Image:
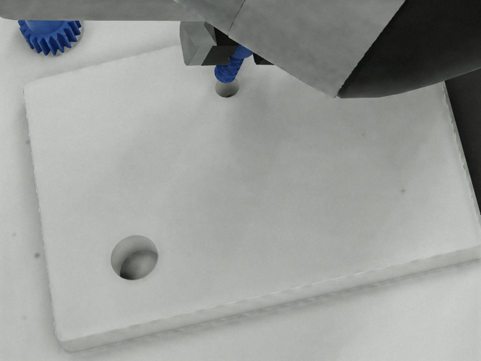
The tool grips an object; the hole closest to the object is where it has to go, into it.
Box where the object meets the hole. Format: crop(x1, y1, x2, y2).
crop(170, 10, 270, 110)
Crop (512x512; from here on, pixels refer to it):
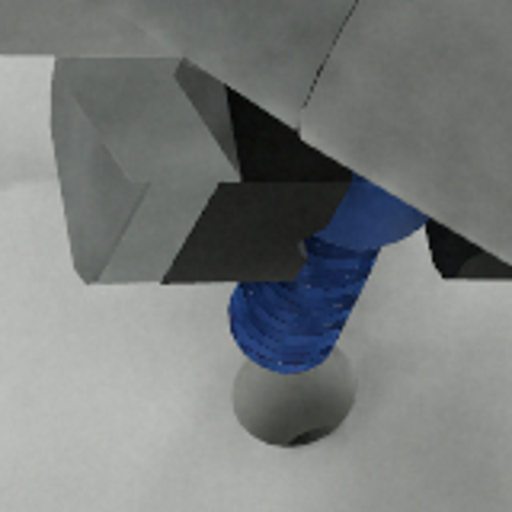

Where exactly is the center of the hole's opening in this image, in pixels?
(293, 389)

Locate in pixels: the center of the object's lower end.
(281, 324)

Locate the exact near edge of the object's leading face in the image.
(298, 373)

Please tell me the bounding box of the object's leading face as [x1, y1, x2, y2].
[224, 274, 338, 374]

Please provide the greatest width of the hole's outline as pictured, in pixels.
123

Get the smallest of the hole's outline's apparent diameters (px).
107

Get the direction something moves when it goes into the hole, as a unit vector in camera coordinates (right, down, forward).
[0.17, 0.42, 0.89]

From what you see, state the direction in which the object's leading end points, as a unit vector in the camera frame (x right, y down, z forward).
[-0.23, 0.45, 0.86]

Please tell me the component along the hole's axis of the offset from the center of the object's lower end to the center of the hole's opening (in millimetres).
6.7

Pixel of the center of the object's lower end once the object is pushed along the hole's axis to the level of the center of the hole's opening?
(298, 369)

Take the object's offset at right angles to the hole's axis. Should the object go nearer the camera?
Yes

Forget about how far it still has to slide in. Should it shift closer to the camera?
Yes

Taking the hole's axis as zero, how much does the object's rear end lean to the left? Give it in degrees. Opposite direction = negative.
-23

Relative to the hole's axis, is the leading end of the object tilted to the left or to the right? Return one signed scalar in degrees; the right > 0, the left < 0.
-23

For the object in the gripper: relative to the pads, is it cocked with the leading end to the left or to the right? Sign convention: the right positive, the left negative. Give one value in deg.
3
